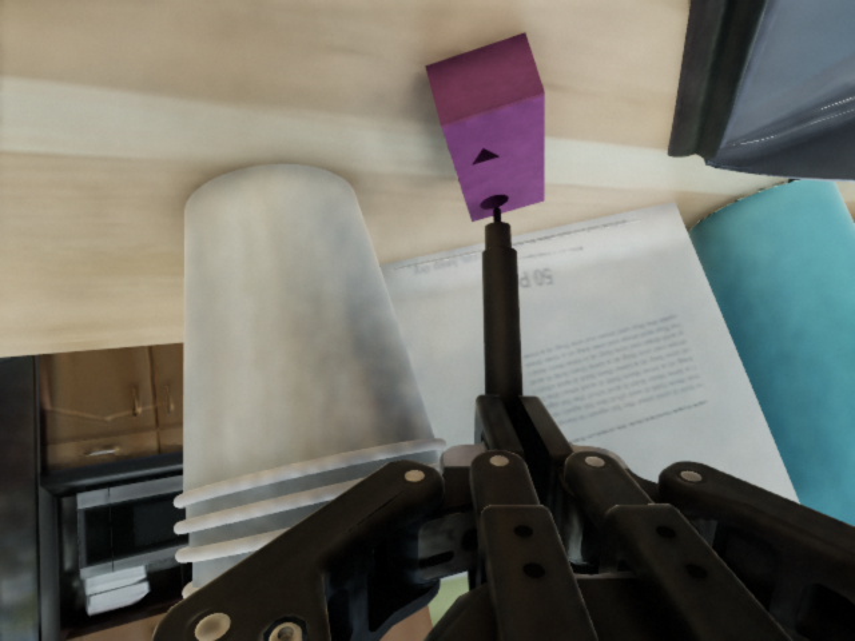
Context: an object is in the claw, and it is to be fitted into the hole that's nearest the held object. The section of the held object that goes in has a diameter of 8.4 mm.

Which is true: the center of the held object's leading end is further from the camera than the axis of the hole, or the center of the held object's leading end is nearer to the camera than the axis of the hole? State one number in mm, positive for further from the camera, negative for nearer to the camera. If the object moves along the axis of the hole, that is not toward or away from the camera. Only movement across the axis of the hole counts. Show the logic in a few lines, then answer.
Leading end at (496, 207), hole at (494, 202)
Gap along the axis ≈ 1.1 mm
Pushed straight in, it lands at (496, 204)
Its miss has a component of 2.7 px further from the camera
Scale that way ≈ 1.3 px/mm
Offset = 2.7 / 1.3 = 2.1 mm
Answer: 2.1

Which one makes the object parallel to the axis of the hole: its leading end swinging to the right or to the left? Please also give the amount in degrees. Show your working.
Leading end at (496, 207)
50 mm back along its center line: (502, 359)
If it were straight, that would be at (538, 355)
The difference has a component of 35.6 px to the left
At about 3.36 px/mm, that's 35.6 / 3.36 = 10.6 mm
Its rear end leans asin(10.6 / 50) = 12° that way, so its leading end points to the right
Answer: 12 deg left
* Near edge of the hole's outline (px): (492, 195)
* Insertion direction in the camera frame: [-0.22, -0.94, 0.26]
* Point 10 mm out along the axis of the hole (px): (501, 230)
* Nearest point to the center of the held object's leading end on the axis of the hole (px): (495, 205)
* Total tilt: 12 deg
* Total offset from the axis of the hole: 2.1 mm
